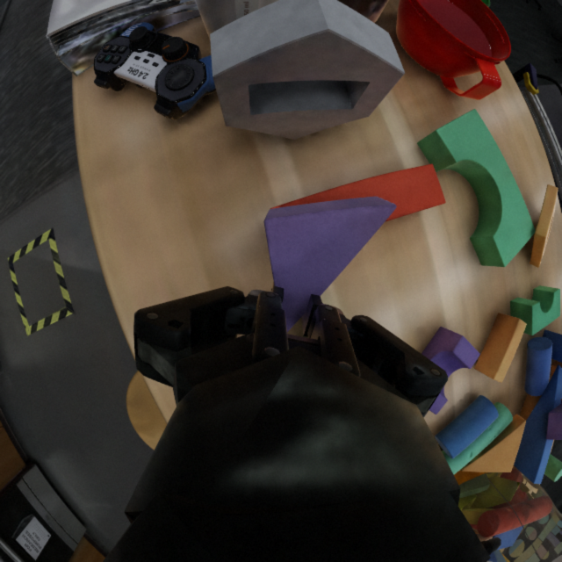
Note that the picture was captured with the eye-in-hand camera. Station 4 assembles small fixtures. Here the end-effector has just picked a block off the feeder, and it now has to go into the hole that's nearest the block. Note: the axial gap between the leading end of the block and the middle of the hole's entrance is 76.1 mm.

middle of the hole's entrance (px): (307, 96)
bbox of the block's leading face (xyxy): [263, 195, 397, 219]
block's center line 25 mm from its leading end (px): (331, 244)
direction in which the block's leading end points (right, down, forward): [-0.15, -0.91, -0.39]
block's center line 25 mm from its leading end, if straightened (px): (333, 246)
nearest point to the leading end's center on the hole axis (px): (327, 205)
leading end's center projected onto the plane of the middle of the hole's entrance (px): (307, 96)
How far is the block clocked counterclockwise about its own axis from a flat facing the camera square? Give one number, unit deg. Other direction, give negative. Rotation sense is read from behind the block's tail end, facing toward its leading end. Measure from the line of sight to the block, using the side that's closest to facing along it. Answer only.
-6
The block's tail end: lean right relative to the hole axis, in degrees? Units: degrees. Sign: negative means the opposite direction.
-2
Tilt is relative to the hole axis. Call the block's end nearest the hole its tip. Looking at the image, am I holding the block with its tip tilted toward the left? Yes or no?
No
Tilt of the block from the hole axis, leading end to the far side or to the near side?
near side
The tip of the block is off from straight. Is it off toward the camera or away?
toward
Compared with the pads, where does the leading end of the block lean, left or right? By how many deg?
22 degrees left
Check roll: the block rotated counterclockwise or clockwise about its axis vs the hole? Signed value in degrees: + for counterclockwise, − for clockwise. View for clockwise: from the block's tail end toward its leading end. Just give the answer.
9
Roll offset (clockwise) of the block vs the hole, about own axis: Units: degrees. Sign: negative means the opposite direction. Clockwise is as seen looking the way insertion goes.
-9
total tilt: 17 degrees
